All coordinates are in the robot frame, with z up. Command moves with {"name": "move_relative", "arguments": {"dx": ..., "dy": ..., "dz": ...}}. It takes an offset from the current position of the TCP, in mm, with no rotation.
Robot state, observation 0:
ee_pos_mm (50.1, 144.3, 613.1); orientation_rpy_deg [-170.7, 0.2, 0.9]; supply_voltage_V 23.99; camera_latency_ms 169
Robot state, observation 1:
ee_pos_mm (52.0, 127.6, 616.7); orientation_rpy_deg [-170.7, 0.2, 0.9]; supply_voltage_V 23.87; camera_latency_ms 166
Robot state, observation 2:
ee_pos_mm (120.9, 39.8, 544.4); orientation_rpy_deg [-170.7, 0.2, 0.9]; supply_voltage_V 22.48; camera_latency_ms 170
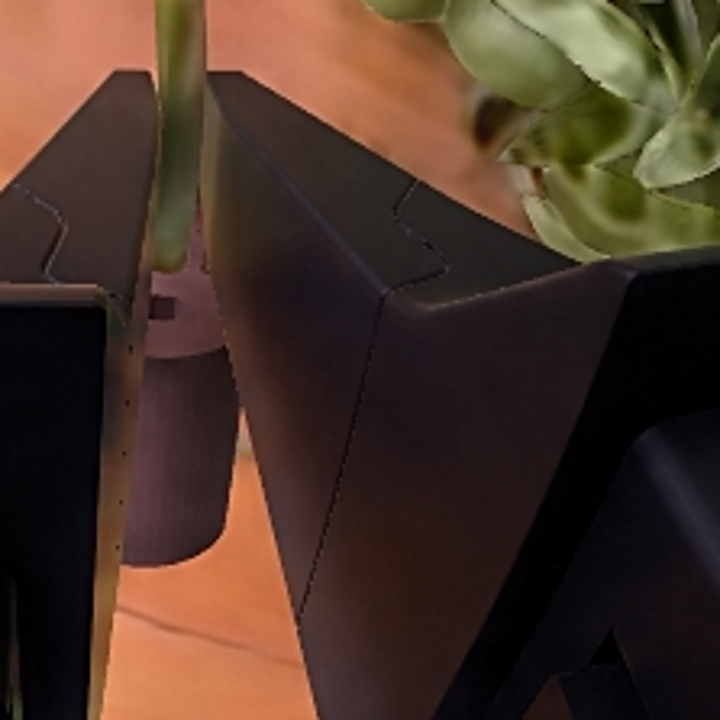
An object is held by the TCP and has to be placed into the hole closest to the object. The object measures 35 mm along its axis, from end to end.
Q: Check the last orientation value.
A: [-170.7, 0.2, 0.9]

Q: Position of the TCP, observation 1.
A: (52.0, 127.6, 616.7)
